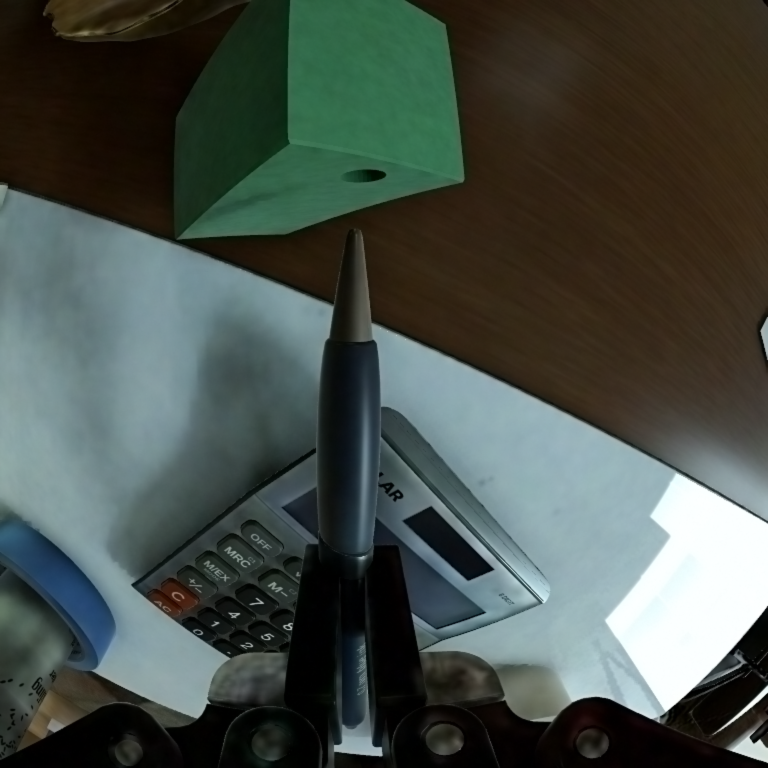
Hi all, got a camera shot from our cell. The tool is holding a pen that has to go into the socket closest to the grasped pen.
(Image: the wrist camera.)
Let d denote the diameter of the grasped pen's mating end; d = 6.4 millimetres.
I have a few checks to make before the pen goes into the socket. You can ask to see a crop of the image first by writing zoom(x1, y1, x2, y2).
zoom(160, 80, 500, 420)
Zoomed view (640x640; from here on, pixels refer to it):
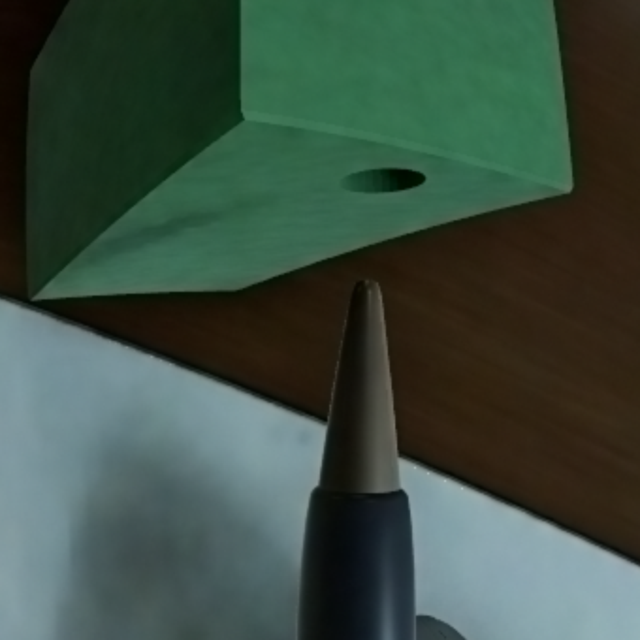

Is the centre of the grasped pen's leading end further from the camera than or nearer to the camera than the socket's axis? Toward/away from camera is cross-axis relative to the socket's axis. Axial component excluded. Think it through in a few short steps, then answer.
Leading end at (366, 279), socket at (382, 181)
Gap along the axis ≈ 8.8 mm
Pushed straight in, it lands at (360, 173)
Its miss has a component of 9.2 px nearer to the camera
Scale that way ≈ 3.49 px/mm
Offset = 9.2 / 3.49 = 2.6 mm
=> Nearer

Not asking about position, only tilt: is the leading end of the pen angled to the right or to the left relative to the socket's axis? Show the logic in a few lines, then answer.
Leading end at (366, 279)
20 mm back along its center line: (354, 529)
If it were straight, that would be at (383, 529)
The difference has a component of 28.6 px to the left
At about 12.39 px/mm, that's 28.6 / 12.39 = 2.3 mm
Its tail end leans asin(2.3 / 20) = 7° that way, so its leading end points to the right
=> Right

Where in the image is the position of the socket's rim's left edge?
(338, 184)

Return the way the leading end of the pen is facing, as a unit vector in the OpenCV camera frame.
[0.06, -0.96, -0.26]

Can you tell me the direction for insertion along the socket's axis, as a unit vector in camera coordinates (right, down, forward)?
[-0.06, -0.96, -0.26]

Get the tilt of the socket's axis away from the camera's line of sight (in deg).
73

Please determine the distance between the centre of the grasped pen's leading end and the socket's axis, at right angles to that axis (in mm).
3.1
